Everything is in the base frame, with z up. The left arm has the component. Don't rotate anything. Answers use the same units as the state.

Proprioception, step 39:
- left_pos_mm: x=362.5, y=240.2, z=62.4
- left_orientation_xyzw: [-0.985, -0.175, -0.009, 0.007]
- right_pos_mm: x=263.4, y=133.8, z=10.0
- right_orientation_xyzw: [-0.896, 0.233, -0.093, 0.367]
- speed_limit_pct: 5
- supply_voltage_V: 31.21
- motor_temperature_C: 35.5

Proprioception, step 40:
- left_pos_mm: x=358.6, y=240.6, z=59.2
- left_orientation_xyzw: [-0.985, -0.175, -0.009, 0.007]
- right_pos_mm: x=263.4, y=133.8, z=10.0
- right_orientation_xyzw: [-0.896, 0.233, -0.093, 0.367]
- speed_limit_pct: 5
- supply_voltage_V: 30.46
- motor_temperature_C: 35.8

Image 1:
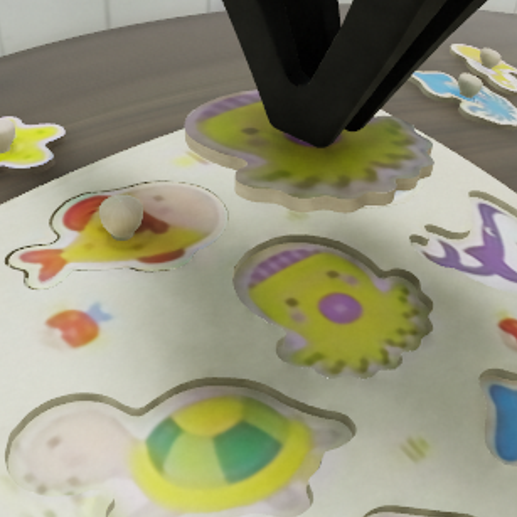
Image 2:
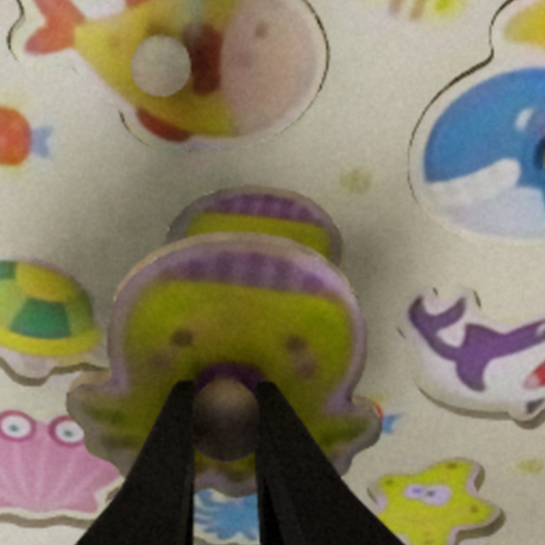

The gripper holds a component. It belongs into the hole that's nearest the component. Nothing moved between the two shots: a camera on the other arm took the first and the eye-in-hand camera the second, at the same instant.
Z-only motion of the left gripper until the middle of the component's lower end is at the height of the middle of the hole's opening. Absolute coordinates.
x=358.6, y=240.6, z=11.8
